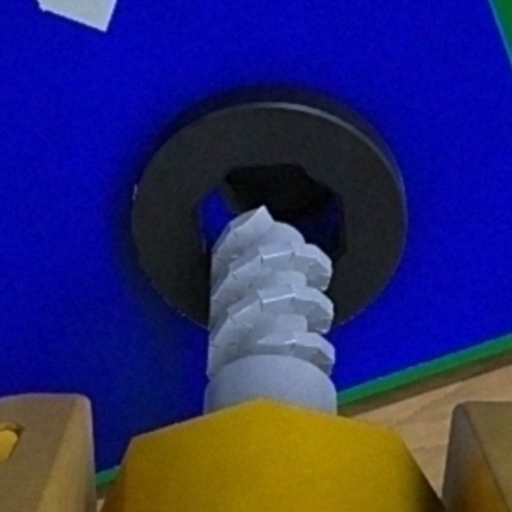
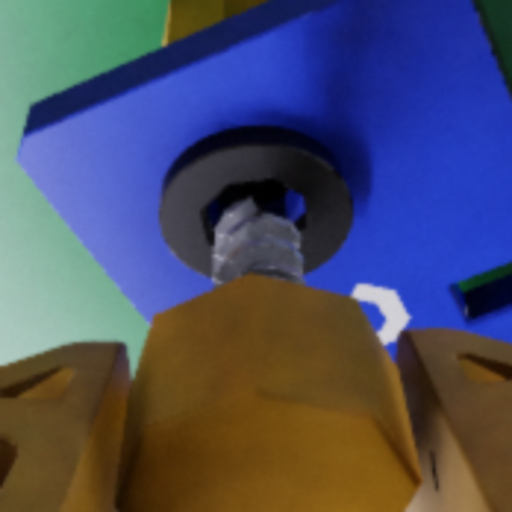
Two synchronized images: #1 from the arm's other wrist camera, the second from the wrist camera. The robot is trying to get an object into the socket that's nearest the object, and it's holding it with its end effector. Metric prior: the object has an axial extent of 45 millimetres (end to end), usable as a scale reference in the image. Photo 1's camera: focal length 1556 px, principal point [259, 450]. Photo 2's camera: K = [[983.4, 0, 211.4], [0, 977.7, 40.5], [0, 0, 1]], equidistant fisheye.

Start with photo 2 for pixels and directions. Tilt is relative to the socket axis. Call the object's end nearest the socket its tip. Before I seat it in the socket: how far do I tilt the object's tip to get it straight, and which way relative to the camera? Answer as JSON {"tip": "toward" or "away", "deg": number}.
{"tip": "toward", "deg": 12}
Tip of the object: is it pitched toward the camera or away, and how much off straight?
Away, 12°
